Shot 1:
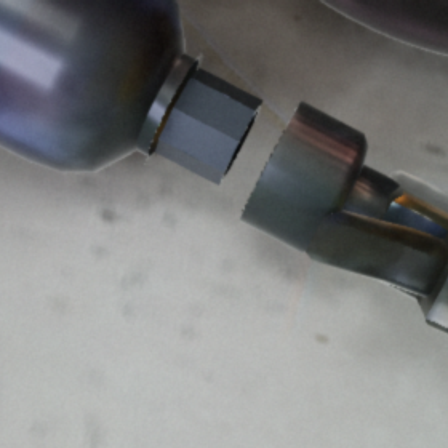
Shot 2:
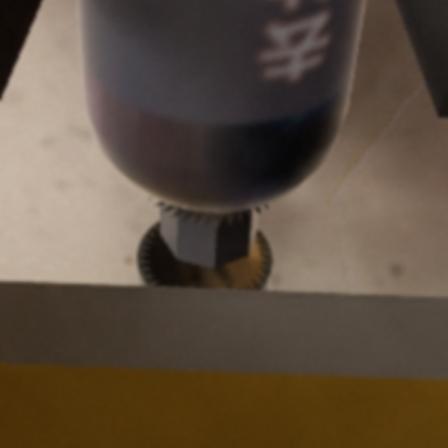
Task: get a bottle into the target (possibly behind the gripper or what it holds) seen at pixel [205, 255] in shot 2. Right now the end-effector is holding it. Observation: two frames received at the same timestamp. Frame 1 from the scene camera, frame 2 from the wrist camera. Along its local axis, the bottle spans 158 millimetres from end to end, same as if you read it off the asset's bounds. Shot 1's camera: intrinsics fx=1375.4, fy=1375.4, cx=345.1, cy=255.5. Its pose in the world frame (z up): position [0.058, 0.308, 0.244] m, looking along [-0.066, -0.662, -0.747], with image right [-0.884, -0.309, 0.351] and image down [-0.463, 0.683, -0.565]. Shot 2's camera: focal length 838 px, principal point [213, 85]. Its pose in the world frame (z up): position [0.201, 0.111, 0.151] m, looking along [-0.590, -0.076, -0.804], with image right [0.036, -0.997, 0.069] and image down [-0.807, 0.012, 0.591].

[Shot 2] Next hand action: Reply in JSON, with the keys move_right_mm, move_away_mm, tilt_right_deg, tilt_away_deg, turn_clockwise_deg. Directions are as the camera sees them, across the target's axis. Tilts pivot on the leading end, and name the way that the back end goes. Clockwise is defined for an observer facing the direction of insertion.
{"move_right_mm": -0.7, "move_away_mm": -0.2, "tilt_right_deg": 0, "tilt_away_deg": -1, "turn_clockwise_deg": 0}
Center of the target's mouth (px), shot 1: [269, 160]
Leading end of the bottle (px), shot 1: [241, 143]
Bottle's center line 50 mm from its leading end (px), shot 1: [35, 37]
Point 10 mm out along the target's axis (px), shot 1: [229, 139]
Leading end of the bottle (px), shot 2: [209, 231]
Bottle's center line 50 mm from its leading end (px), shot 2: [218, 32]
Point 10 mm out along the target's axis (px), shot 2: [206, 223]
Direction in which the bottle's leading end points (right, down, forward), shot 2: [-0.04, 0.82, 0.58]
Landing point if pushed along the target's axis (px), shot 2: [208, 255]
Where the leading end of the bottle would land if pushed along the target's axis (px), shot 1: [270, 158]
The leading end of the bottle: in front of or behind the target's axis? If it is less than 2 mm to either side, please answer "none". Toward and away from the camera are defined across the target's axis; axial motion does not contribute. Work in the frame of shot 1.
none
